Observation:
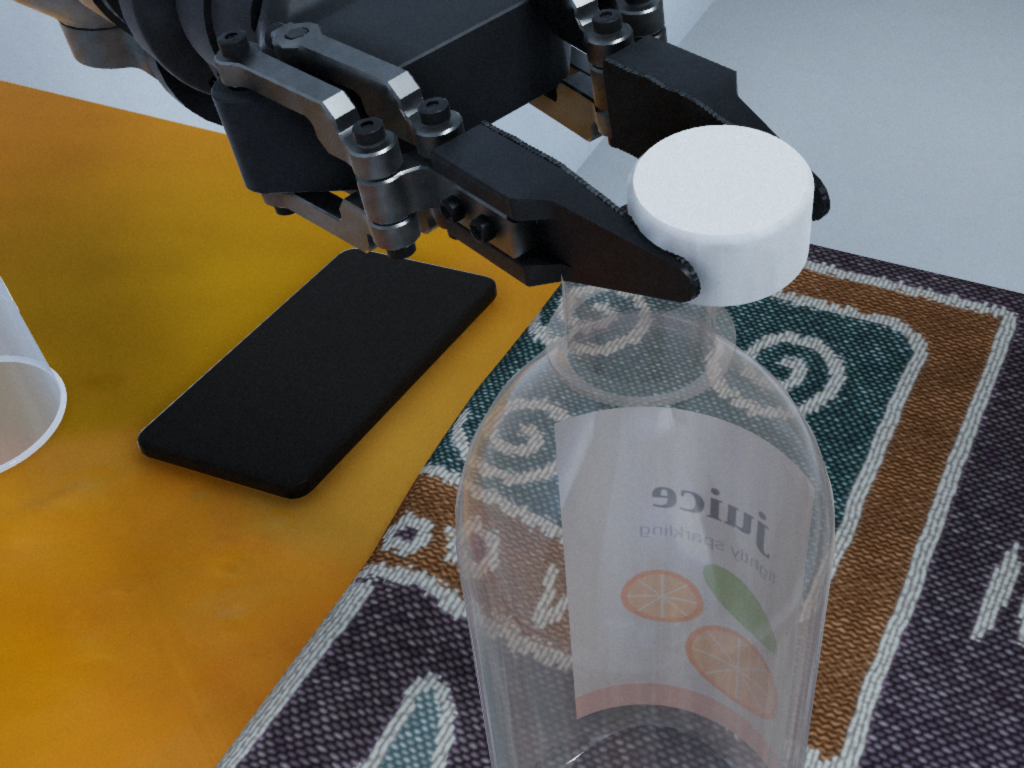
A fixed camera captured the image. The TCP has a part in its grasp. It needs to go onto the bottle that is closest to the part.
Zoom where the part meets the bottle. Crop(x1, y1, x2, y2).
crop(394, 0, 1024, 630)
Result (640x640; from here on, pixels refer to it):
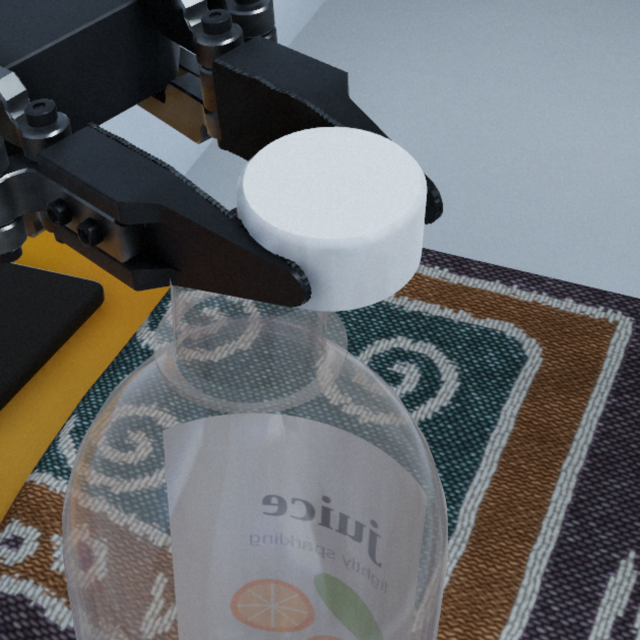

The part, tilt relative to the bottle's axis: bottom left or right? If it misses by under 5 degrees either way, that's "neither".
neither

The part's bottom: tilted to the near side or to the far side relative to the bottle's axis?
far side

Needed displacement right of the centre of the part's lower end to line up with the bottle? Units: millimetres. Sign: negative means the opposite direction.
-14.7

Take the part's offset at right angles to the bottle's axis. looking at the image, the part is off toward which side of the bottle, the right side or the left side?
the right side
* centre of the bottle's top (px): x=248, y=337
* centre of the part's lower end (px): x=329, y=248
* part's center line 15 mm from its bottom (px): x=330, y=182
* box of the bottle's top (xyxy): [153, 276, 346, 404]
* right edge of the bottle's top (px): x=347, y=337
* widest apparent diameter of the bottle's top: 193 px
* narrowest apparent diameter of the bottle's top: 127 px
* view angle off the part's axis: 48.0 degrees
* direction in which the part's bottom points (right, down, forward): [0.10, 0.67, 0.74]
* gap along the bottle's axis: 20.2 mm
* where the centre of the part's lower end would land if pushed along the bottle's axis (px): x=326, y=333
